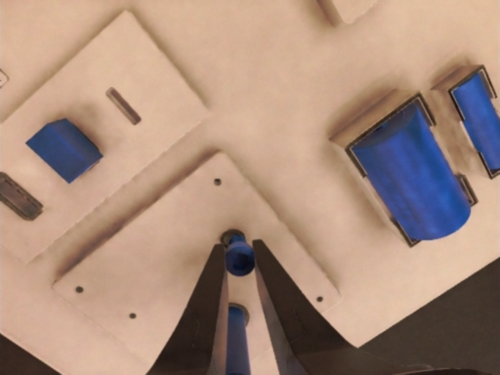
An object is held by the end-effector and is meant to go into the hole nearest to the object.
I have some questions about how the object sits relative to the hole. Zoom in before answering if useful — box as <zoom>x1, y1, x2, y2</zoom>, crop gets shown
<zoom>180, 200, 280, 300</zoom>
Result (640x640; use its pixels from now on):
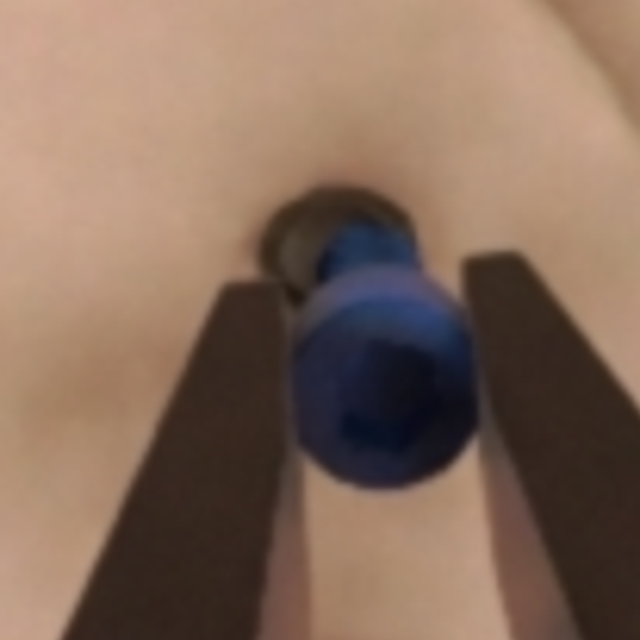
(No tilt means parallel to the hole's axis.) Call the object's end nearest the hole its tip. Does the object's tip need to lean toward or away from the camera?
It needs to lean toward the camera.
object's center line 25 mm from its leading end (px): [385, 378]
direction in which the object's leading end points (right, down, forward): [-0.08, -0.10, 0.99]
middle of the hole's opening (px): [338, 256]
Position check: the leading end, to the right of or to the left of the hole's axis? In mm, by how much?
right, 2 mm
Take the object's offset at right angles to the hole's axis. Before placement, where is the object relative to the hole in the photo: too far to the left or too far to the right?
It's too far to the right.
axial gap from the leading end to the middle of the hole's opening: 3 mm
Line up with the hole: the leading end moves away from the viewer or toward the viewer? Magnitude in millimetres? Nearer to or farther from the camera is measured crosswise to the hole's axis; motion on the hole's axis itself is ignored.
0 mm
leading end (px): [369, 273]
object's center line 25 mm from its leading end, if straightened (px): [394, 464]
